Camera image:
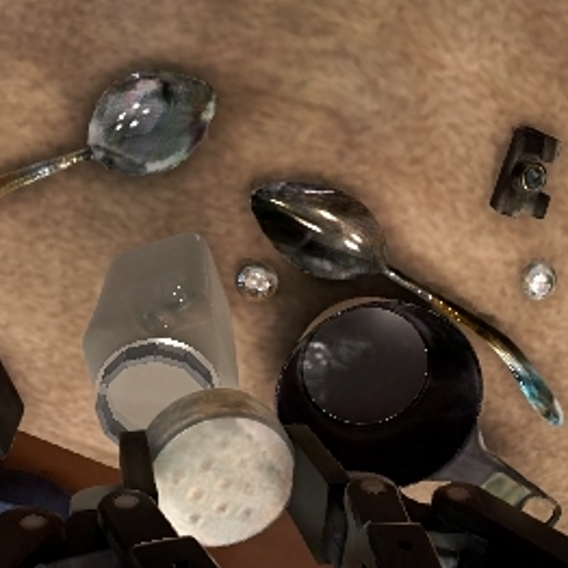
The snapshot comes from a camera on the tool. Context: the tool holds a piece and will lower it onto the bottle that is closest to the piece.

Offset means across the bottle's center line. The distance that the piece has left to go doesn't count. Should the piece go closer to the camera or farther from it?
Closer

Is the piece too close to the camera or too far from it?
Too far

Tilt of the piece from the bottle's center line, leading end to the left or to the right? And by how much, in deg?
Left, 10.2 degrees

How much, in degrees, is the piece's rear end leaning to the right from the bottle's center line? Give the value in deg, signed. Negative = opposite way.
10.2

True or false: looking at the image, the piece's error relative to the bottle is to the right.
True

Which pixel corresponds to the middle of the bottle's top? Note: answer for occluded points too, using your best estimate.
(155, 410)

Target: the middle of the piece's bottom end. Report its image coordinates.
(211, 454)

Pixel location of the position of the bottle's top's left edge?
(95, 406)

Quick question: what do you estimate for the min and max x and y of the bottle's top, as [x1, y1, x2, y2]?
[95, 355, 215, 459]

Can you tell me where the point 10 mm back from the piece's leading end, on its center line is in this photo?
(218, 473)

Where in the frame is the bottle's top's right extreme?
(216, 414)

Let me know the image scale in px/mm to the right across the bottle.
3.5

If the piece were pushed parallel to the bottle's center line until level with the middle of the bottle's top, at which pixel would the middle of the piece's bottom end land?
(211, 425)
